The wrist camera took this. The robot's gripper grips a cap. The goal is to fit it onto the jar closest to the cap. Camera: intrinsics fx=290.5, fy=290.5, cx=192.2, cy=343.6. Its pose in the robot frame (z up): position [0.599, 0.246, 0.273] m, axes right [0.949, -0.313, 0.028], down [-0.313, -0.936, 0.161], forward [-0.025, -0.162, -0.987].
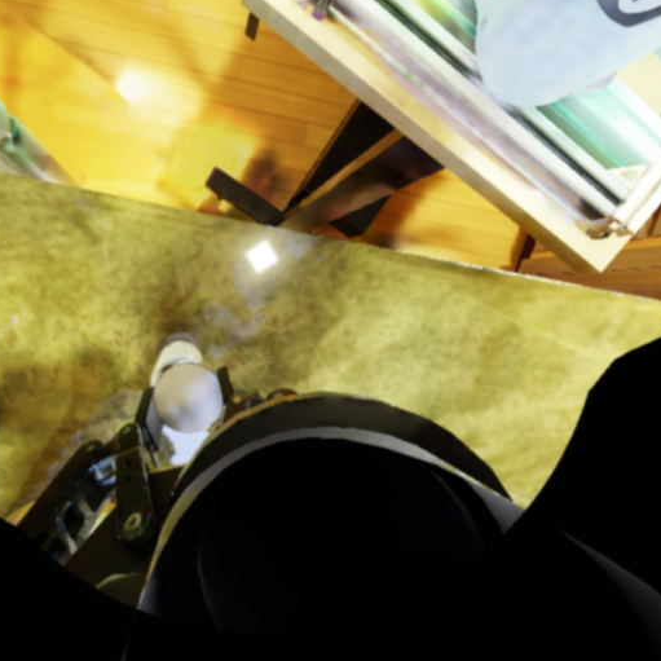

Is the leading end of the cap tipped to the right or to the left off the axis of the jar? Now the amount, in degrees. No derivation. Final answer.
Right, 10°
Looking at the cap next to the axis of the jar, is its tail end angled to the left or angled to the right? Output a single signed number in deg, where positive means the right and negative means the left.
-10
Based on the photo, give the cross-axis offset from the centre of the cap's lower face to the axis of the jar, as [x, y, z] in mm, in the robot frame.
[-8.2, 2.7, 0.0]
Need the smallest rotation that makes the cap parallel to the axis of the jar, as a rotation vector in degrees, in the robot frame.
[10, 7, 0]
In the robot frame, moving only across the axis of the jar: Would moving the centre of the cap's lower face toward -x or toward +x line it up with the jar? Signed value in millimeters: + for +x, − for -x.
-8.2
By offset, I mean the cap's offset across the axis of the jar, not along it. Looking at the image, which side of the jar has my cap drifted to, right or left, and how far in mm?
Right, 8.6 mm
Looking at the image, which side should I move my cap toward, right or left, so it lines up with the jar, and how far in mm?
Left, 8.6 mm
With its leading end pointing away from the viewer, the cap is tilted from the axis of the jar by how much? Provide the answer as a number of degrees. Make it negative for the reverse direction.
8
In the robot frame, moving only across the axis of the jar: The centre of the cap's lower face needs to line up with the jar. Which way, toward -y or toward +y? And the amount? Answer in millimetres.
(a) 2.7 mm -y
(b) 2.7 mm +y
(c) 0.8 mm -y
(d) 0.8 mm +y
b
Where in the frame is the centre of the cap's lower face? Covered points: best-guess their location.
x=190, y=394
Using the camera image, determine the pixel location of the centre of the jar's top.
x=178, y=387
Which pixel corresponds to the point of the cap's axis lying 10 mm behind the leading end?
x=188, y=397
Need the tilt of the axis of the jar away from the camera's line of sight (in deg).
18°
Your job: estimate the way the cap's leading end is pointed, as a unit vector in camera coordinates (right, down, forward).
[0.14, -0.02, 0.99]
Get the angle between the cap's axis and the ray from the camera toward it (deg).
14°
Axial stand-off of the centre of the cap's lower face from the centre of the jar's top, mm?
Hard to tell from this far: roughly 0 to 20 mm. A closer look would settle it.
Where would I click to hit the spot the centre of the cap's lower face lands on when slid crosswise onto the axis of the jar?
x=177, y=394
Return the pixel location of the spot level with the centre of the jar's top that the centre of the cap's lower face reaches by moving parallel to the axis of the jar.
x=190, y=387
